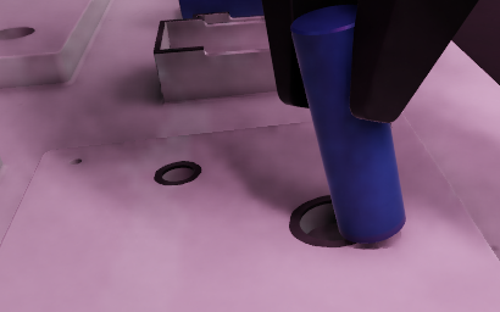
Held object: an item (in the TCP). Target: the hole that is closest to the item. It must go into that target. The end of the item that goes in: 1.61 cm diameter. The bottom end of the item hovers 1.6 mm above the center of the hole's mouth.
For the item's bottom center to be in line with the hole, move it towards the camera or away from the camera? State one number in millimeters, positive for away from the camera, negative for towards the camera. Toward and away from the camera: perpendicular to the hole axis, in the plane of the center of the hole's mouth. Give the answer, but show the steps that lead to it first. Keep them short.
Bottom at (372, 223), hole at (334, 219)
Gap along the axis ≈ 1.6 mm
Pushed straight in, it lands at (372, 229)
Its miss has a component of 11.2 px towards the camera
Scale that way ≈ 2.44 px/mm
Offset = 11.2 / 2.44 = 4.6 mm
So: 4.6
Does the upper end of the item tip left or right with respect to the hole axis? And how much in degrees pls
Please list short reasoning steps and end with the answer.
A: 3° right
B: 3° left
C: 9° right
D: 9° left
Bottom at (372, 223)
30 mm back along its center line: (348, 109)
If it were straight, that would be at (371, 106)
The difference has a component of 22.4 px left
At about 4.79 px/mm, that's 22.4 / 4.79 = 4.7 mm
Its upper end leans asin(4.7 / 30) = 9° that way, so its bottom points right
So: D
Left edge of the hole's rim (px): (299, 220)
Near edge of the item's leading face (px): (374, 244)
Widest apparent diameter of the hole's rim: 71 px
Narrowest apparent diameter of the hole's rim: 40 px
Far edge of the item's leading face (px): (370, 204)
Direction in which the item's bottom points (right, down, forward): [0.16, 0.83, 0.53]
